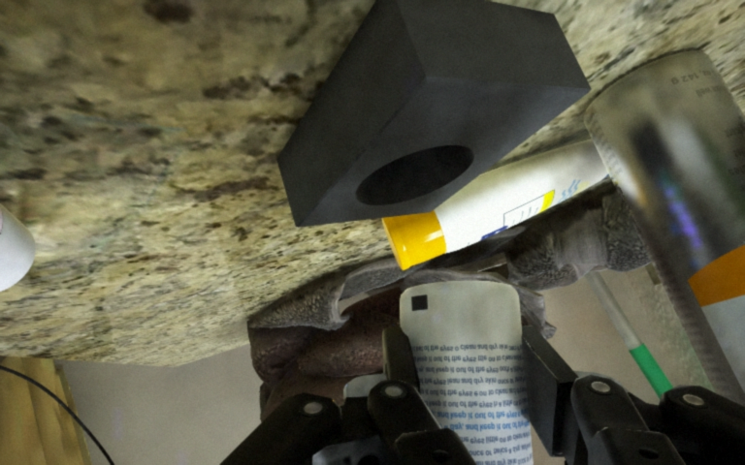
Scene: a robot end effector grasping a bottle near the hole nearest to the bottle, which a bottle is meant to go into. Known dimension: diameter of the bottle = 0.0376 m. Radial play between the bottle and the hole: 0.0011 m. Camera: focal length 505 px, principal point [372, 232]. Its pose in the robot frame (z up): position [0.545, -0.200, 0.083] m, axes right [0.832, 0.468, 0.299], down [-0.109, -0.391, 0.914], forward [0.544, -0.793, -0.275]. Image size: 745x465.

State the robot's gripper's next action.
Swing the bottle's back end 17° to the right, pivoting on its leading end. Move the bottle 11.8 mm toward the viewer. Then push it straight in.

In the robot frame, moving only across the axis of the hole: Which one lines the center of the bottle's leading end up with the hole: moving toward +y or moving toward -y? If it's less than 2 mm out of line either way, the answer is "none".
+y

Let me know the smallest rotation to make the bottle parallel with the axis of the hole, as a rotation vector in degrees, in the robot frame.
[-10, 13, 0]

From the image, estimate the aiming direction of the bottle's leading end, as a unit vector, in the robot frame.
[0.23, 0.18, -0.96]

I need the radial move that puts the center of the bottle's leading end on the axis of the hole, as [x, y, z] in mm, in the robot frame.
[-8.4, 8.3, 0.0]

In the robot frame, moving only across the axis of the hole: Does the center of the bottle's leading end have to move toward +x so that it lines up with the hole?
No
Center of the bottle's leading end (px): [457, 287]
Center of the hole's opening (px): [414, 178]
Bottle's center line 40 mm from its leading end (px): [464, 419]
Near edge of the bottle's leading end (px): [454, 279]
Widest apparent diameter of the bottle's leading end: 112 px
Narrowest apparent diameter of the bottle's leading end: 15 px
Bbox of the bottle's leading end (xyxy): [402, 279, 514, 294]
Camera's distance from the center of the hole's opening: 16.3 cm
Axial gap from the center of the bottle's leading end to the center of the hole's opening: 36.0 mm
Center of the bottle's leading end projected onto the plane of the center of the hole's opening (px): [421, 188]
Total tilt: 17°
